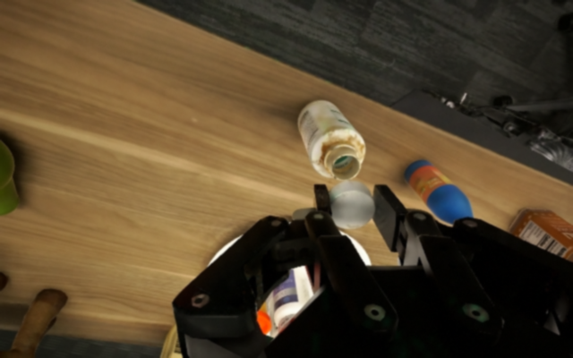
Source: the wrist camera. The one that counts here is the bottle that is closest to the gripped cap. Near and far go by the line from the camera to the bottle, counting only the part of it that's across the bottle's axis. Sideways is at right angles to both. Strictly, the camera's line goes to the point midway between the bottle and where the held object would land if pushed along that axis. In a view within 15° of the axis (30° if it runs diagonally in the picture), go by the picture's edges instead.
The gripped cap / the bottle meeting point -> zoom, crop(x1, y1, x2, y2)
crop(270, 110, 390, 230)
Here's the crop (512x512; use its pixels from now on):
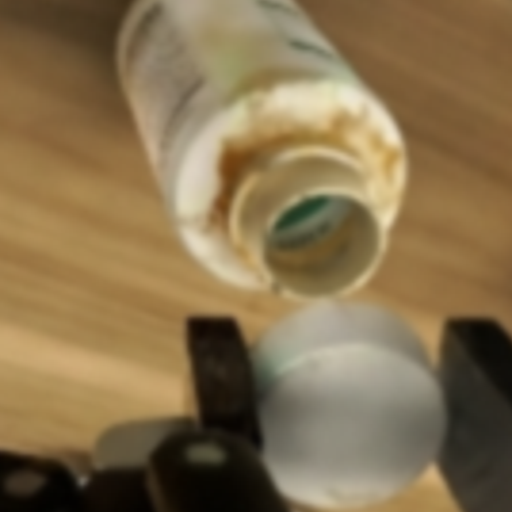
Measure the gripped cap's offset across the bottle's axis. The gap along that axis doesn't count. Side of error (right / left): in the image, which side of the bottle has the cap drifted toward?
Left
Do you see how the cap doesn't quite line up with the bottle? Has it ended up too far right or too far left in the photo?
It's ended up too far left.
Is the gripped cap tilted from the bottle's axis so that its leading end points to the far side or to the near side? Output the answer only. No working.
far side
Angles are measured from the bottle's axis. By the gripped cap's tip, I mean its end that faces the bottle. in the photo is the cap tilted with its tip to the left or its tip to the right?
right
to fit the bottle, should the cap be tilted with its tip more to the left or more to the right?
left
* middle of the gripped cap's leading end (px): (332, 383)
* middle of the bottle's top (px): (322, 247)
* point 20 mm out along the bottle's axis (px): (359, 313)
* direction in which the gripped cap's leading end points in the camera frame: [0.01, -0.49, 0.87]
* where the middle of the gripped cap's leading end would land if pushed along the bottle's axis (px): (275, 264)
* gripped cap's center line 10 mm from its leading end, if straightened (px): (353, 428)
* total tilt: 6°
